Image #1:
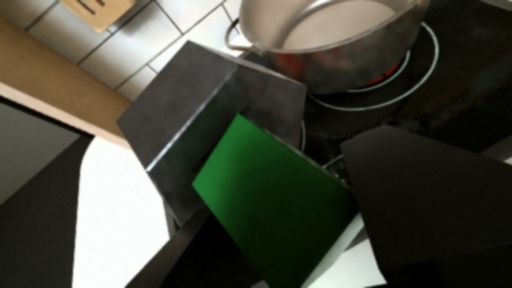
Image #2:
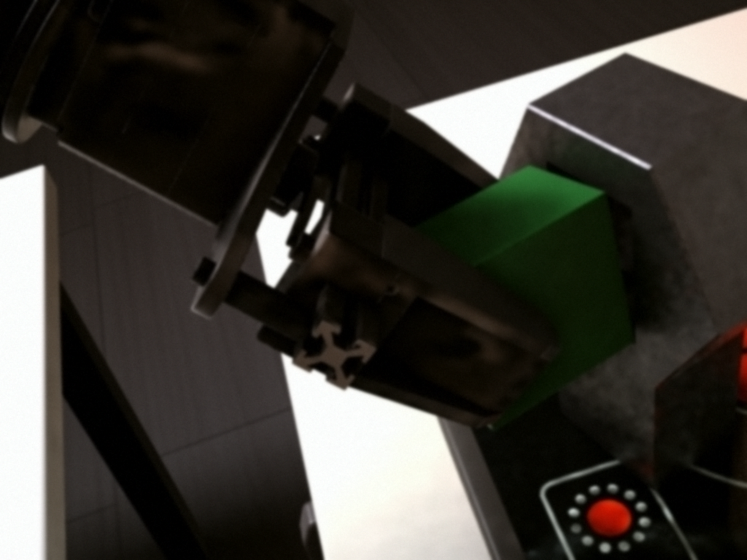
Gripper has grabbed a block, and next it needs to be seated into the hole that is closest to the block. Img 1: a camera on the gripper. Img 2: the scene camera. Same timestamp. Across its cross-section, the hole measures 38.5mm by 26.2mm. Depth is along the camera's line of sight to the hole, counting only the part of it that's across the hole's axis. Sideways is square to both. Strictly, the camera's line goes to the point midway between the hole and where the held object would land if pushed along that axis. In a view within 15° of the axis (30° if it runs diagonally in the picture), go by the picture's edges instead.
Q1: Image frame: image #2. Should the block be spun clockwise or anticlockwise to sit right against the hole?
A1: clockwise

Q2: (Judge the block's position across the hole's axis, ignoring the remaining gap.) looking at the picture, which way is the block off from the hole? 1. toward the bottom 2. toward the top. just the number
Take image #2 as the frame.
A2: 2

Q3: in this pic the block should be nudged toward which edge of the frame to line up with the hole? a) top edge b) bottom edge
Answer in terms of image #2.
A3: b

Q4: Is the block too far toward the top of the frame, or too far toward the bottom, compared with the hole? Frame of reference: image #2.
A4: Too far toward the top

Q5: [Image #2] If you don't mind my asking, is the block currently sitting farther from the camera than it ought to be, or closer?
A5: closer

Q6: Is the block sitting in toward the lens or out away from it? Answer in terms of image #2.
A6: in
